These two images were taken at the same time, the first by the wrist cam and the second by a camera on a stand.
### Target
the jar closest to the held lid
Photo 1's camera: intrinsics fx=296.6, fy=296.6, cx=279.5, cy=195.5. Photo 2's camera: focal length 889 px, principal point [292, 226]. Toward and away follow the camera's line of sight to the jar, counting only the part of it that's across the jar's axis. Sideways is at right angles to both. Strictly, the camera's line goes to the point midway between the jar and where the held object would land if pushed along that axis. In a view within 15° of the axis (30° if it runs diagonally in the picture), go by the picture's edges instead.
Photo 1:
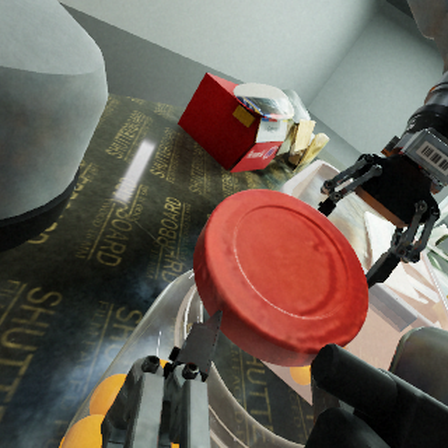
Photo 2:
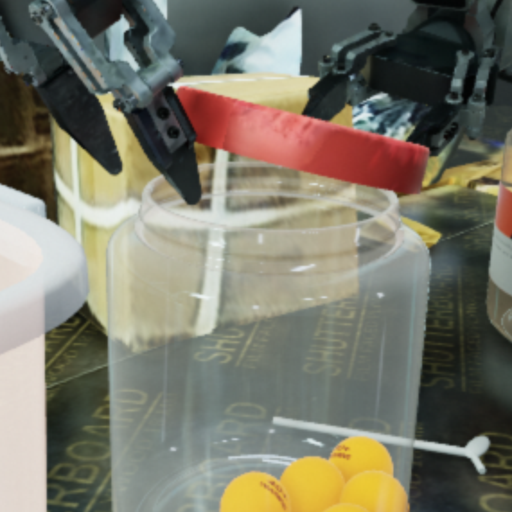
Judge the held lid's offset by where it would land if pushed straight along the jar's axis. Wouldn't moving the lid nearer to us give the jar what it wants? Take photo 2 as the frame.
No

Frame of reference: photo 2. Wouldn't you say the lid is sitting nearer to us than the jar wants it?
Yes

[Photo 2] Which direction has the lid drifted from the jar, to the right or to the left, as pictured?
It has drifted to the right.

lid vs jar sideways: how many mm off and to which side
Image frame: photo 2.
10.9 mm, right

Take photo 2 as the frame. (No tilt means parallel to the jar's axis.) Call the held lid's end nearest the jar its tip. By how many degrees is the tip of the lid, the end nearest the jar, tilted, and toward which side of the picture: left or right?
12° to the left

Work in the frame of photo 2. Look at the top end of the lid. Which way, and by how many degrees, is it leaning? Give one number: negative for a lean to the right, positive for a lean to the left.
-12°

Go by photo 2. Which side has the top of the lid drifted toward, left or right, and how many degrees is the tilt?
Right, 12°

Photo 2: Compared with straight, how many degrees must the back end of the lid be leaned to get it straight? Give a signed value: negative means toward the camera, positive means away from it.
-11°
